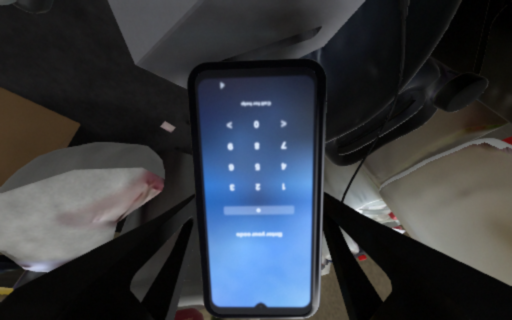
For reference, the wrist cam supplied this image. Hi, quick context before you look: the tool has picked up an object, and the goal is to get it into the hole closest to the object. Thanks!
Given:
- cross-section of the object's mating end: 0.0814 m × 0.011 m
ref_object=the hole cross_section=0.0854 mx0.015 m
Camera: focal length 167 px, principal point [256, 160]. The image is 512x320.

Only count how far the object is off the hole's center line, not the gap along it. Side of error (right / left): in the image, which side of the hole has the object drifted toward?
Left

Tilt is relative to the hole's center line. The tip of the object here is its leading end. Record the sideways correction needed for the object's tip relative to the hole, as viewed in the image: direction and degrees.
Left, 15°

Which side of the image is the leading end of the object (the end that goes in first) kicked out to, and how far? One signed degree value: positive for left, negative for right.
-15°

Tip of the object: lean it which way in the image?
Left

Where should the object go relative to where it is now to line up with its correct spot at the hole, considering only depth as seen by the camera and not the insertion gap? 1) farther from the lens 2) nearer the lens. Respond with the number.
1

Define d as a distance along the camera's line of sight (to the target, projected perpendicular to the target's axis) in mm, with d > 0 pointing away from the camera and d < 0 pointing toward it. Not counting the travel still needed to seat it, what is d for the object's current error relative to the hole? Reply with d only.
-15

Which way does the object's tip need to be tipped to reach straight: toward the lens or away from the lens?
Toward the lens, by 7°.

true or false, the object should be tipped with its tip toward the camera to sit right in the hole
true

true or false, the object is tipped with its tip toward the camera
false
